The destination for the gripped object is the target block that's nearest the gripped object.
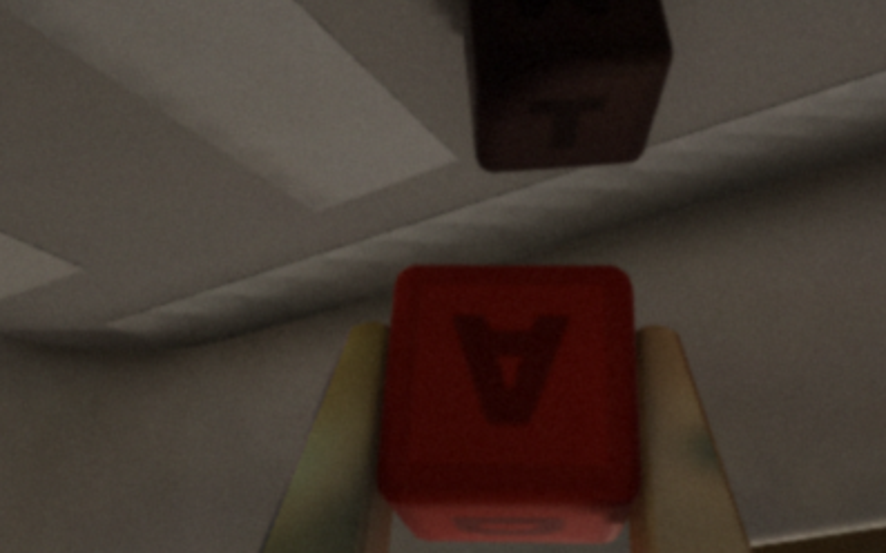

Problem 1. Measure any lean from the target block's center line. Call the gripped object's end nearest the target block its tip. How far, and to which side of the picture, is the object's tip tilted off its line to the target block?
7° to the right
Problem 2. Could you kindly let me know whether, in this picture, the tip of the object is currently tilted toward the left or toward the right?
The tip is tilted toward the right.
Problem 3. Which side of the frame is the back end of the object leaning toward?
Left
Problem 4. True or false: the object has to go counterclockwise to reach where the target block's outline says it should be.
False.
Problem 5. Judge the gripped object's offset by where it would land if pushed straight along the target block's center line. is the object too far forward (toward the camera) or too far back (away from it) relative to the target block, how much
too far forward, 5 mm
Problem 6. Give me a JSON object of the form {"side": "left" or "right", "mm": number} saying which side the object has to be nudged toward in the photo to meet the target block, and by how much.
{"side": "right", "mm": 13}
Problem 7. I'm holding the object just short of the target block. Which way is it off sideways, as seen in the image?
Left.
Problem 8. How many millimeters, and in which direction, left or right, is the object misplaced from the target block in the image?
13 mm, left
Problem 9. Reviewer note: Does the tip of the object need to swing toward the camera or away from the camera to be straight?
The tip needs to swing 2° toward the camera.
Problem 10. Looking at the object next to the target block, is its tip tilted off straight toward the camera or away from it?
Its tip is tilted off away from the camera.
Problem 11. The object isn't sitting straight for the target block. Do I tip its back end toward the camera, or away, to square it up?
Away
